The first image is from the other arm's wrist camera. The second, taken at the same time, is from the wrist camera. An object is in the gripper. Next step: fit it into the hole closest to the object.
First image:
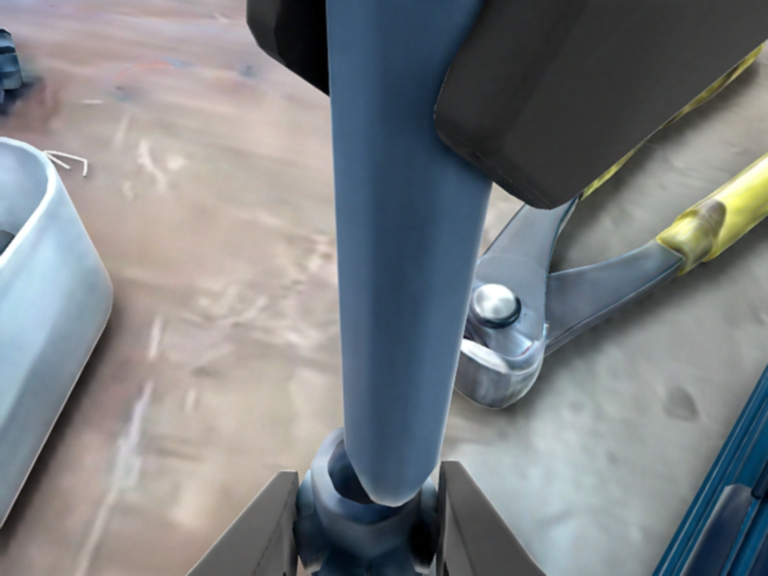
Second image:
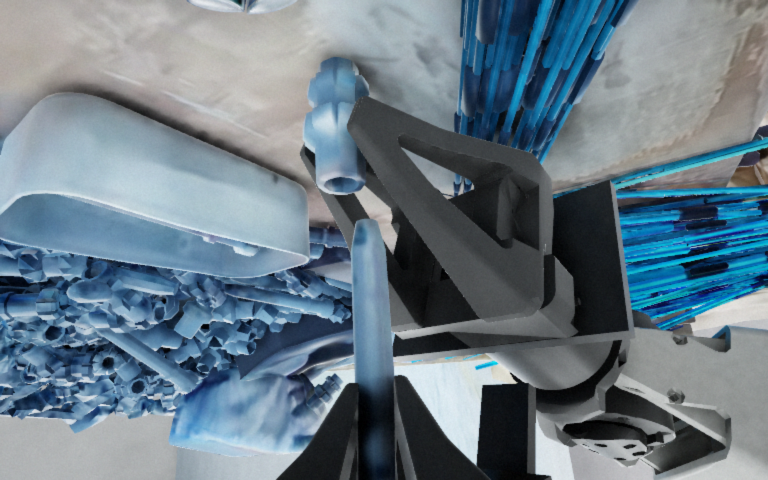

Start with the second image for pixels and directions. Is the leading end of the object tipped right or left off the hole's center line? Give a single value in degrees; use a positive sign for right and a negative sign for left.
0
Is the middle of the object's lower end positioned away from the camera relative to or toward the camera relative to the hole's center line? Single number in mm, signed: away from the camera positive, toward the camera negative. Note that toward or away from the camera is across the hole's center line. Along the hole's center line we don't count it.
2.6
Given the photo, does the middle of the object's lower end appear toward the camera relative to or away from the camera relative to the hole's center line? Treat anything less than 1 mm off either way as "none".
Away
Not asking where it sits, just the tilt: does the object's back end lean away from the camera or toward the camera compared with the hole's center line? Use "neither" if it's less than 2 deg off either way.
neither
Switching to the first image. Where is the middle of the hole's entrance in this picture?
(367,466)
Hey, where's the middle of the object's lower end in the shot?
(391,478)
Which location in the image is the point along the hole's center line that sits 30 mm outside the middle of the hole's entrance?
(368,335)
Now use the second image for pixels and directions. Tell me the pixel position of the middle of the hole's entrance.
(341,184)
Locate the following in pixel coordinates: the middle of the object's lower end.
(366,222)
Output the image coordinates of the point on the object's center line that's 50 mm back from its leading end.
(376,398)
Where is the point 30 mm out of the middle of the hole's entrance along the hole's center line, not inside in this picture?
(345,281)
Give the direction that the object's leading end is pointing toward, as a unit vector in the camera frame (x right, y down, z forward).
[-0.06, -0.94, 0.32]
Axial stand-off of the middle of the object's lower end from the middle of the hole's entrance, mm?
11.7 mm
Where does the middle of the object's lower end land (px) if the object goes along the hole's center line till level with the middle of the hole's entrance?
(364,187)
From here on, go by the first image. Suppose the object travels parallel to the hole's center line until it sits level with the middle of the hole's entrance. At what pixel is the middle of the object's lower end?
(388,517)
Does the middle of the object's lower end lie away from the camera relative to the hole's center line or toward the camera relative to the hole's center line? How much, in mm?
Toward, 6.9 mm
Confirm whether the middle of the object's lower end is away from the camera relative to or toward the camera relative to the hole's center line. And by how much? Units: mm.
Toward, 6.9 mm
